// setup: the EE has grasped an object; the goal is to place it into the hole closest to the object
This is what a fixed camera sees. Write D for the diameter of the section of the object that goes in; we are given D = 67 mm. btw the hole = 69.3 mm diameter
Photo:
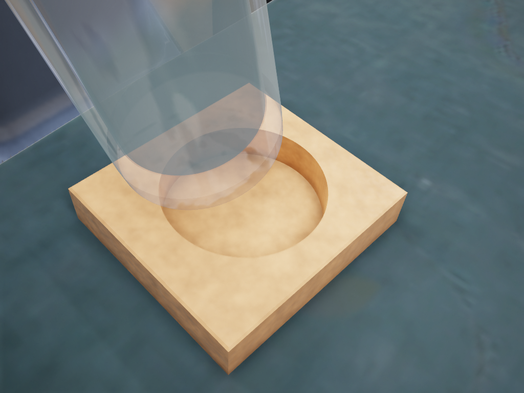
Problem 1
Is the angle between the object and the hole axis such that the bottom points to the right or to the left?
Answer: right
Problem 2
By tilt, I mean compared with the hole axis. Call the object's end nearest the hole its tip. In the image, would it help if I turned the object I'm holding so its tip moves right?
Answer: No
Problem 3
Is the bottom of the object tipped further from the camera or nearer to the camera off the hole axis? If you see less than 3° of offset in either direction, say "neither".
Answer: further
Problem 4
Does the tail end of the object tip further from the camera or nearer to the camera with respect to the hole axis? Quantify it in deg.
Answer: nearer, 10°
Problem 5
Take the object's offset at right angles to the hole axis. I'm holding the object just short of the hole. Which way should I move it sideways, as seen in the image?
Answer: Right.
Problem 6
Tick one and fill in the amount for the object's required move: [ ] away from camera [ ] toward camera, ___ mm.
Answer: Toward camera, 9.9 mm
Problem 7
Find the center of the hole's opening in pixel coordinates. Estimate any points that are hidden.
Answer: (244, 186)
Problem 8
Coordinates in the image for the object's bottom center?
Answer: (199, 136)
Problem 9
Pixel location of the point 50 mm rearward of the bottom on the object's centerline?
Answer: (164, 43)
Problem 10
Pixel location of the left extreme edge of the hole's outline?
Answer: (158, 186)
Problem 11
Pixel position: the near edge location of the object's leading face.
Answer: (200, 210)
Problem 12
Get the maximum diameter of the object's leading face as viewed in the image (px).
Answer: 169 px
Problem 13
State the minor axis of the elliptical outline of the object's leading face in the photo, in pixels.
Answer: 134 px
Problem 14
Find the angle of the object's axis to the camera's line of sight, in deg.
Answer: 38°
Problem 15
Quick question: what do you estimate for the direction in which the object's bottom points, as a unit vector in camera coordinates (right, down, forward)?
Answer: [0.12, 0.49, 0.87]
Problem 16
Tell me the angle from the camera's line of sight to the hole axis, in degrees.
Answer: 41°
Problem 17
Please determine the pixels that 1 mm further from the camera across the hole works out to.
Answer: 1.9
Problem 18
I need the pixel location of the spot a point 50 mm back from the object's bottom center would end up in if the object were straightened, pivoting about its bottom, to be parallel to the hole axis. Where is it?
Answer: (193, 24)
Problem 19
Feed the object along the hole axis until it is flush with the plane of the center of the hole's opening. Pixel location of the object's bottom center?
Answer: (200, 168)
